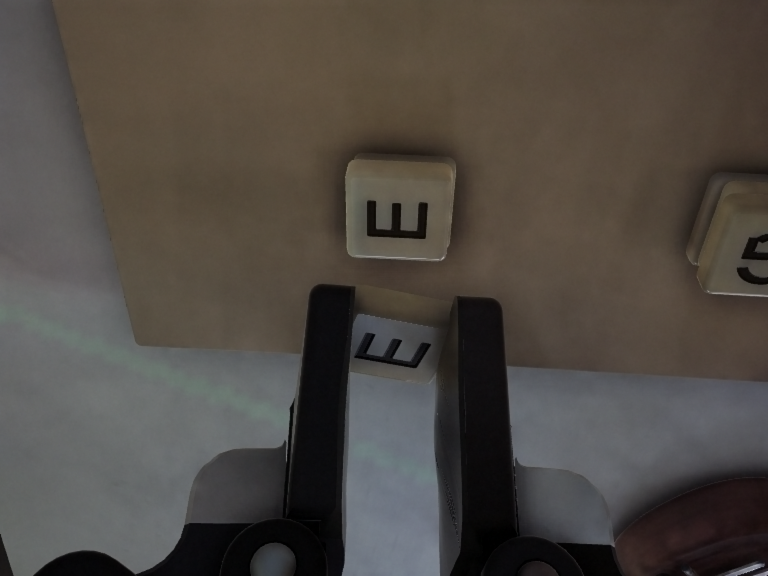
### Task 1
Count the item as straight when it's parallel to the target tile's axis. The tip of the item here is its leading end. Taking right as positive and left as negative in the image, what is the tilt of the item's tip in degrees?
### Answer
-3°
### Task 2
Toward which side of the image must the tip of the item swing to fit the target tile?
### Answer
Right
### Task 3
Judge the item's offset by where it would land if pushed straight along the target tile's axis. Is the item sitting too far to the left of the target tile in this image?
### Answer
No
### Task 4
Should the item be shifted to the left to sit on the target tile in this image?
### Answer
Yes
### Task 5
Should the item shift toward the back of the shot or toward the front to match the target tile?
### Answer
Toward the front
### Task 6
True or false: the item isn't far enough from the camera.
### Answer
False
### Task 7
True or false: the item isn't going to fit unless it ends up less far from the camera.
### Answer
True
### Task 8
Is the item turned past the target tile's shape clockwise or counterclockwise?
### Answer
clockwise
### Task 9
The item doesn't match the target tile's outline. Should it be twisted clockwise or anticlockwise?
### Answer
anticlockwise
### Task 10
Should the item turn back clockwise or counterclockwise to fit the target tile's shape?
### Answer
counterclockwise
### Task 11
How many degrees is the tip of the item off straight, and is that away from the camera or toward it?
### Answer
14°, toward the camera
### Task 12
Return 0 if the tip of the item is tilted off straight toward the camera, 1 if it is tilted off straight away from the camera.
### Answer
0
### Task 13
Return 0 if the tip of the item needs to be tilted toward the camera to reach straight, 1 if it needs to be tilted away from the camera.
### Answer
1
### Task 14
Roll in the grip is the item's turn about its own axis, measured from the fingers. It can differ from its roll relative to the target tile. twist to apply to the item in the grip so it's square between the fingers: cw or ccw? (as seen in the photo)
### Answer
ccw
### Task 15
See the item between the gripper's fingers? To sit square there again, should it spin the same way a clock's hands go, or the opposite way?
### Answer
It should spin the opposite way to a clock's hands, by 12°.
